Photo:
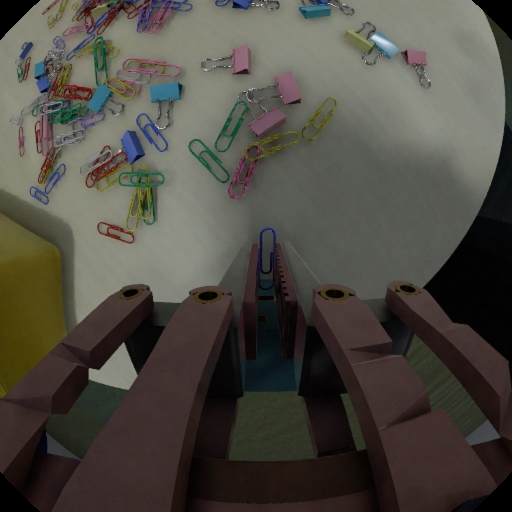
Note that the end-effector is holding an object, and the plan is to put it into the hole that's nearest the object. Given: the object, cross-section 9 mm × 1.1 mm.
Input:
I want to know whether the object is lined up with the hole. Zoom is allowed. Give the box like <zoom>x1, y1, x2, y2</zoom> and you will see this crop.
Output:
<zoom>220, 230, 320, 330</zoom>
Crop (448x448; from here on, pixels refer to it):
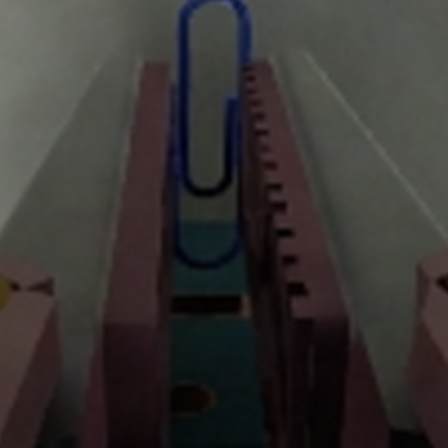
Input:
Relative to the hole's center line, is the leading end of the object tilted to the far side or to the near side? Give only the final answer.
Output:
far side
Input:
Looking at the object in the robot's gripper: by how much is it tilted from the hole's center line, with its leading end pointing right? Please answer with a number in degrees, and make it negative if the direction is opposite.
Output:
0
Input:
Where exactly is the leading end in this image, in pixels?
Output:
[207, 269]
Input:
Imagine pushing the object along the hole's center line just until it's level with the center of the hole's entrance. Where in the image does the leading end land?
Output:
[207, 305]
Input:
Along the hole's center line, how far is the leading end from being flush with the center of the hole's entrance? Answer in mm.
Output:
4.6 mm
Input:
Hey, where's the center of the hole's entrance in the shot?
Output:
[187, 305]
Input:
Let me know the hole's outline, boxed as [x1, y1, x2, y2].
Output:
[128, 294, 246, 315]
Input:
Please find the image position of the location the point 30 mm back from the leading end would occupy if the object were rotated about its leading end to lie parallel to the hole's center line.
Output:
[208, 9]
